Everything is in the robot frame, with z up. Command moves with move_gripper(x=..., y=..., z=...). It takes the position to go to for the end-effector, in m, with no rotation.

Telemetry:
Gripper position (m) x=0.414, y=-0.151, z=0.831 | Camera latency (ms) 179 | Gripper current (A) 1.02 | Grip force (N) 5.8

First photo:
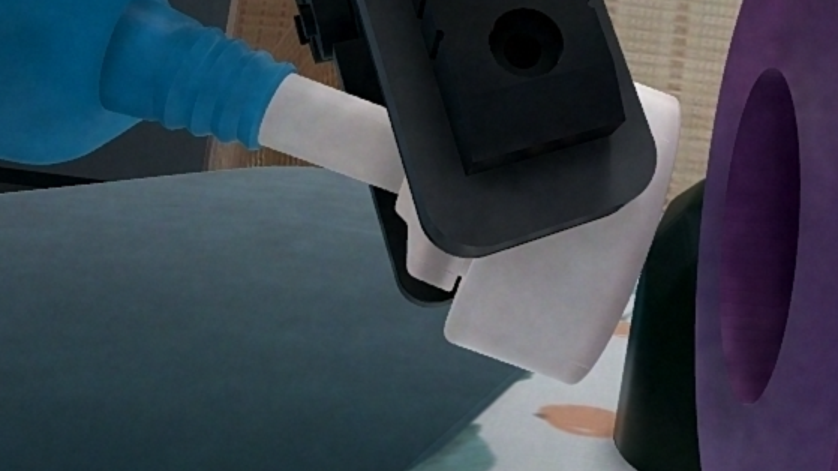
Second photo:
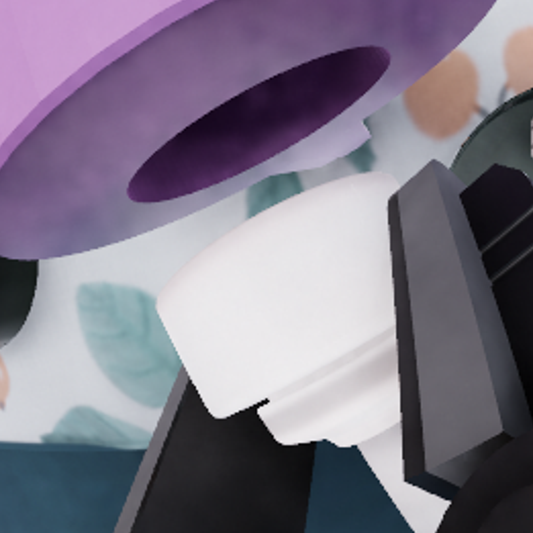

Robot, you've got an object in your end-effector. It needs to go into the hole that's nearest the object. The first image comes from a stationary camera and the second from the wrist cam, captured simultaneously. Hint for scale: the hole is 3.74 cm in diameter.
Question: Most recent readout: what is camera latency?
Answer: 179 ms
